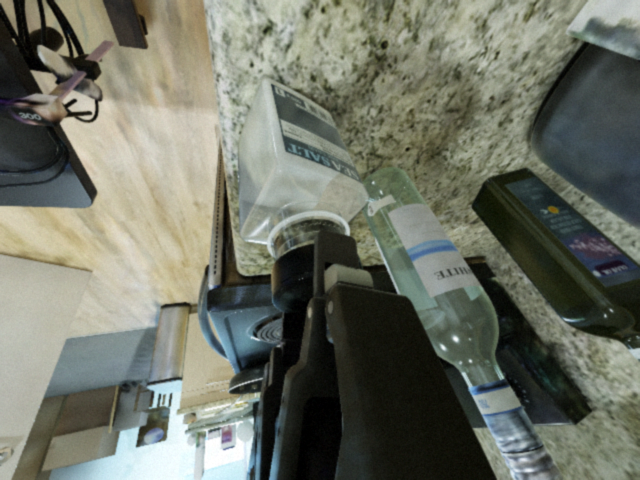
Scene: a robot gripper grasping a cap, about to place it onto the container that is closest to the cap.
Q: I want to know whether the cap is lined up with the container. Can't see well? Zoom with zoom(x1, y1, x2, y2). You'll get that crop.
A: zoom(240, 190, 400, 350)
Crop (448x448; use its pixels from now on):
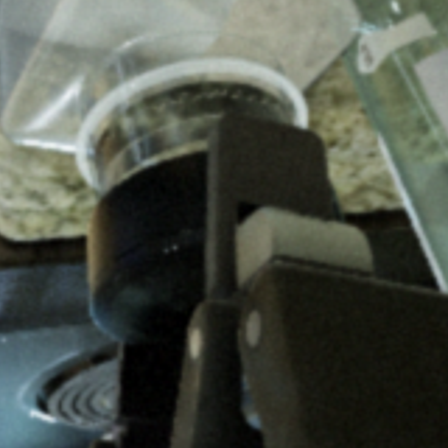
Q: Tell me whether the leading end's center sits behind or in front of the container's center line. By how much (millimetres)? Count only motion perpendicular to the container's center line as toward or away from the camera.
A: 0.4 mm behind
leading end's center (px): (213, 220)
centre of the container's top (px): (208, 200)
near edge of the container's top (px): (193, 137)
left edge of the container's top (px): (101, 225)
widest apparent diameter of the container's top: 217 px
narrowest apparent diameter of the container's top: 113 px
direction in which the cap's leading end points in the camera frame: [-0.14, -0.79, 0.60]
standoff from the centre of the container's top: 5.3 mm
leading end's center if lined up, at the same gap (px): (212, 220)
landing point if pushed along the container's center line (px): (209, 200)
